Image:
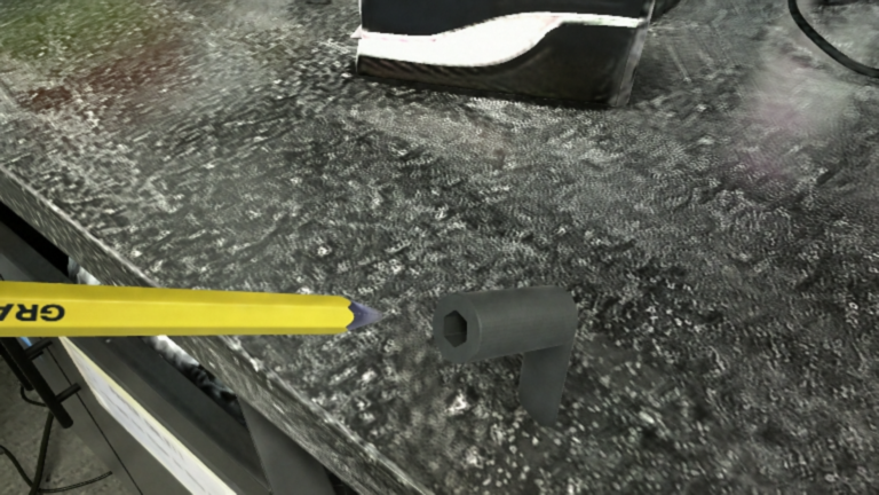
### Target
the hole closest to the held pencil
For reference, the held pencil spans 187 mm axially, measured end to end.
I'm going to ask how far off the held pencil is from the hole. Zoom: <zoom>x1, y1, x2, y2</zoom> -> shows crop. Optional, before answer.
<zoom>250, 70, 580, 400</zoom>
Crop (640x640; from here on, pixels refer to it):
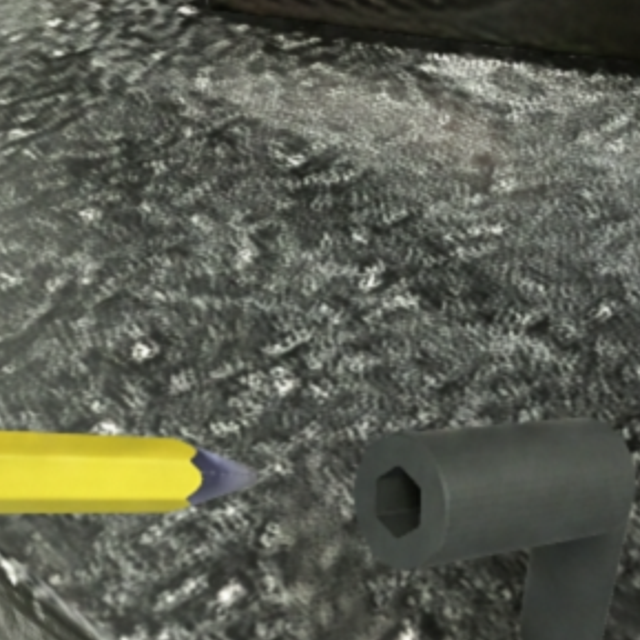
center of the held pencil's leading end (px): [255, 476]
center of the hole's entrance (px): [397, 502]
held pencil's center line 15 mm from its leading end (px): [142, 474]
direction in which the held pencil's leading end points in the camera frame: [0.70, 0.09, 0.71]
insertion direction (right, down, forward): [0.75, -0.01, 0.67]
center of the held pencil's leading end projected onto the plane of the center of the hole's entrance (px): [390, 462]

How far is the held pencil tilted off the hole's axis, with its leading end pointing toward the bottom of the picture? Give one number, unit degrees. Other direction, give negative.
5.4

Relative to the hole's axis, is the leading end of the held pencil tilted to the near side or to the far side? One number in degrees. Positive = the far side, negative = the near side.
4.7

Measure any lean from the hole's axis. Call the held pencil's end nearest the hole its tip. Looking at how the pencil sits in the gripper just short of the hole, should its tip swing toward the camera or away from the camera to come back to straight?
Its tip should swing 4.7° toward the camera.

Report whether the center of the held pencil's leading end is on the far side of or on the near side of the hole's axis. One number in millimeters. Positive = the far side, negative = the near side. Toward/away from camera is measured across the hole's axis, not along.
0.4
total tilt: 7.1 degrees
